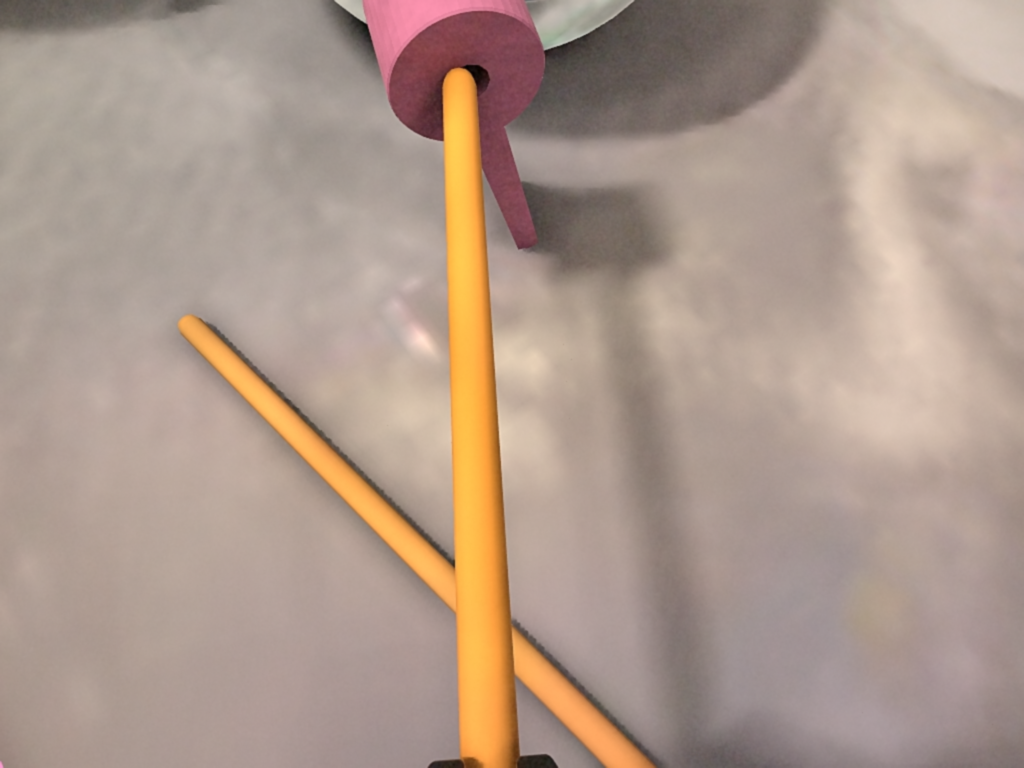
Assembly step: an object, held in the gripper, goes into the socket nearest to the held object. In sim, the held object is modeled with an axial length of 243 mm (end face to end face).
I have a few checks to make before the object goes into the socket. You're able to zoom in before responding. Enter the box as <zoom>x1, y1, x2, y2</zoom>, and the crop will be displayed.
<zoom>360, 20, 560, 220</zoom>
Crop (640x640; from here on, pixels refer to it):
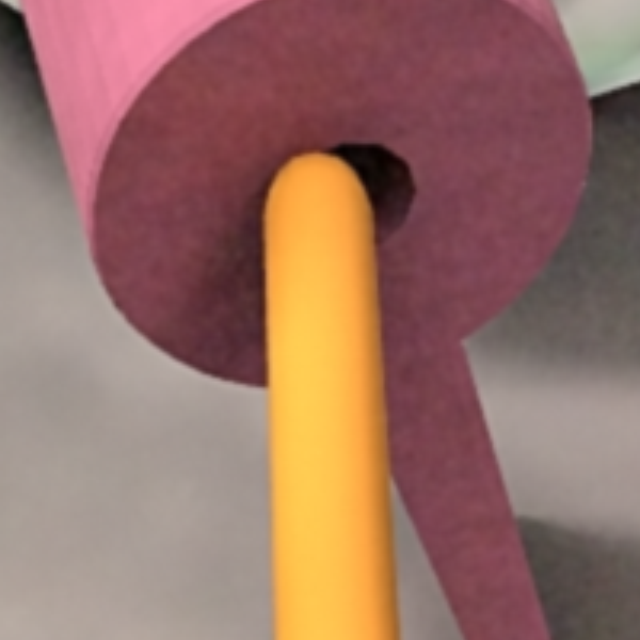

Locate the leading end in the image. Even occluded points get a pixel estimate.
[317, 189]

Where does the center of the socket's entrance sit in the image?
[346, 202]

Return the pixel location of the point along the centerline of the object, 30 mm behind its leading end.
[335, 585]

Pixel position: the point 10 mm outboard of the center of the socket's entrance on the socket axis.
[387, 323]

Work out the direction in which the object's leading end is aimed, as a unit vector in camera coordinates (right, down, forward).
[-0.07, -0.92, 0.40]

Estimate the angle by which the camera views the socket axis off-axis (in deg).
45 degrees

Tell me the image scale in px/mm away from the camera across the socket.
12.3

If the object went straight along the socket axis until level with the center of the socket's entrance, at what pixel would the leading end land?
[310, 168]

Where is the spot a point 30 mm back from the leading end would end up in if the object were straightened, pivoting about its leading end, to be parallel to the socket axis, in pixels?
[448, 584]

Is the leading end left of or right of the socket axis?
left

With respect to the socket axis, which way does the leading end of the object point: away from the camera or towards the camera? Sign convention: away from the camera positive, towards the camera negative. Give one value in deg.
5

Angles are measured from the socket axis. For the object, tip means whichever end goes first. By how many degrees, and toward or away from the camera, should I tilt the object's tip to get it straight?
5 degrees, toward the camera.

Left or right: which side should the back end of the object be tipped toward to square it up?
Right

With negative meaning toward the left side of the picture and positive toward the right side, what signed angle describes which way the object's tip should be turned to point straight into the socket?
-11°

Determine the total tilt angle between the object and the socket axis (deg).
12 degrees
